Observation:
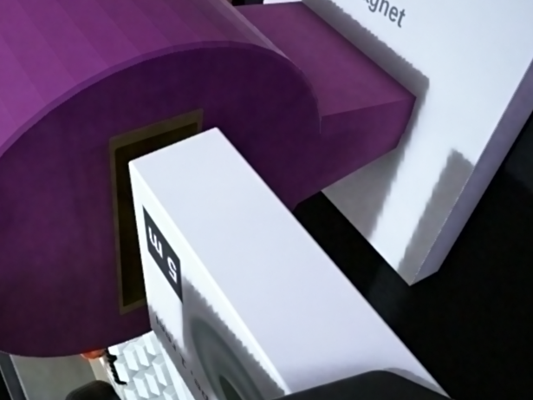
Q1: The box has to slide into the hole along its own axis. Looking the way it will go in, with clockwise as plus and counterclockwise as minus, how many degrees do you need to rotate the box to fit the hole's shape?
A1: +4.0°
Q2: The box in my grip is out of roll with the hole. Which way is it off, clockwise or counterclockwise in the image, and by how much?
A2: Counterclockwise, by 4.0°.
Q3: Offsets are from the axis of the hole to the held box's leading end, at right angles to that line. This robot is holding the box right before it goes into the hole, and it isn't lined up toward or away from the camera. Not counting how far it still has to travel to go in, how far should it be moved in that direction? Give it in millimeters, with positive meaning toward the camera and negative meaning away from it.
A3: -9 mm
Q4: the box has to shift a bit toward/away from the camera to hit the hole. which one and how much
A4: away, 9 mm
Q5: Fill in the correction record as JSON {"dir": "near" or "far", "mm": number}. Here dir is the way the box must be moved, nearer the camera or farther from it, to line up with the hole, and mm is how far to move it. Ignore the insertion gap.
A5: {"dir": "far", "mm": 9}
